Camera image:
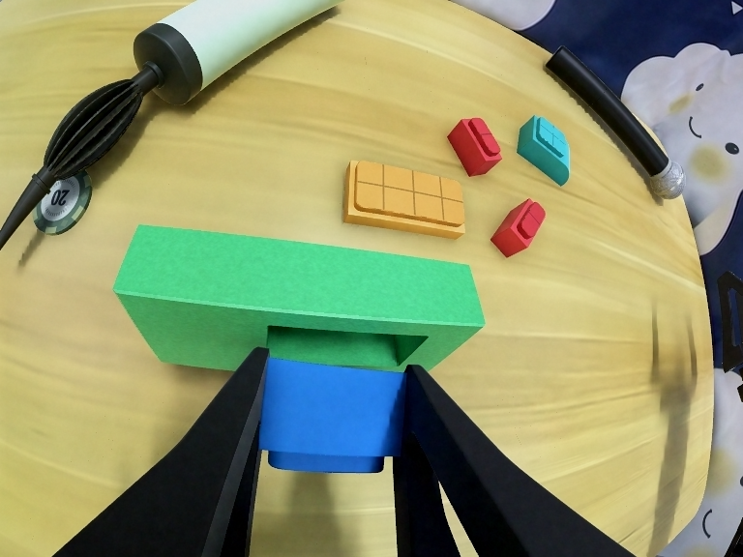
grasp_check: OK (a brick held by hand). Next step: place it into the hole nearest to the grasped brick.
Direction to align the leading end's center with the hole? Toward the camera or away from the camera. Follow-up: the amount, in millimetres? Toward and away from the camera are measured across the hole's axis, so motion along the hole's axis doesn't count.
0.2 mm away
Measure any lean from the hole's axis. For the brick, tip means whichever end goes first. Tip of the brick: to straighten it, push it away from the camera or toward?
Away
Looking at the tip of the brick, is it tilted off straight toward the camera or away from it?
Toward
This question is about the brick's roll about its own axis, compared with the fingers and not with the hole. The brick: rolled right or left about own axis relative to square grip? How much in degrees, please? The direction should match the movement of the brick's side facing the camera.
6° right
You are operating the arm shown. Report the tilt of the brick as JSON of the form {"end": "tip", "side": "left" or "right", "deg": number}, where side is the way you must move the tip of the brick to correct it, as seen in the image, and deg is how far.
{"end": "tip", "side": "left", "deg": 7}
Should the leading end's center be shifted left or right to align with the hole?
right
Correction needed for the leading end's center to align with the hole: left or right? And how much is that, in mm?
2.1 mm right
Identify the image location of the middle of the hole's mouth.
[342, 350]
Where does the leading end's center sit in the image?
[334, 367]
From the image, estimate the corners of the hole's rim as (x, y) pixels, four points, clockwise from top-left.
[266, 324], [429, 336], [398, 366], [265, 359]
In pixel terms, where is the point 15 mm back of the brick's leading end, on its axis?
[328, 431]
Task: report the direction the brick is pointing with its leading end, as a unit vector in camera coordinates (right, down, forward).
[0.08, -0.94, 0.32]
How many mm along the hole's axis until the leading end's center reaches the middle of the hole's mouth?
4.5 mm
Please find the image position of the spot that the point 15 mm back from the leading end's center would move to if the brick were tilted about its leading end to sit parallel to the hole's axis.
[336, 431]
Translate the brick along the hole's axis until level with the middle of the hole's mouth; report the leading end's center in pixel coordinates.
[333, 349]
